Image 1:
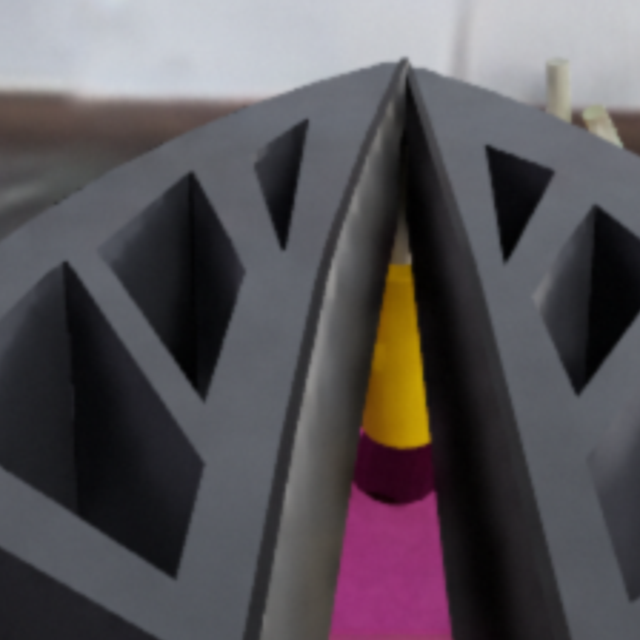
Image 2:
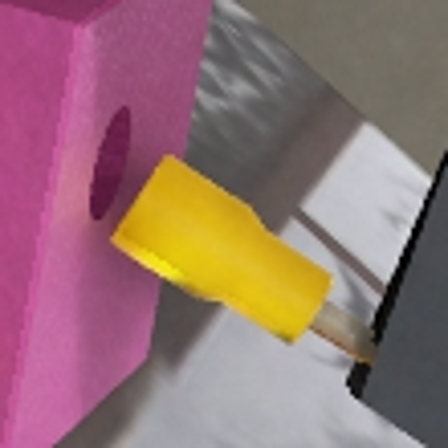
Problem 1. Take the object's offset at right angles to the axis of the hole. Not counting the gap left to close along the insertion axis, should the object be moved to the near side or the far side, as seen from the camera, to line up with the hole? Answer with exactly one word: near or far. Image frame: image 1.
near
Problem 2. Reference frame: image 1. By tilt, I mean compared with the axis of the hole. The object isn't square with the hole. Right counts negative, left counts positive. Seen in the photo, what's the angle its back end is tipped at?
13°
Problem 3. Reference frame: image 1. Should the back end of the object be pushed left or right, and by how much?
Right, 13°
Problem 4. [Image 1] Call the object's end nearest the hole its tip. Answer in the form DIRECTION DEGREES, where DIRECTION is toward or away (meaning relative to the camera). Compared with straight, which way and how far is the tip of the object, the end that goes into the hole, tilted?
toward 19
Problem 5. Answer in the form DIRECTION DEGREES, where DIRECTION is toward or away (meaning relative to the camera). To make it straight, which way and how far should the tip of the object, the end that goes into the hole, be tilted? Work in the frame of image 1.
away 19
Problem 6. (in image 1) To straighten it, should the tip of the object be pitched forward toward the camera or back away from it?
The tip should be pitched back away from the camera.
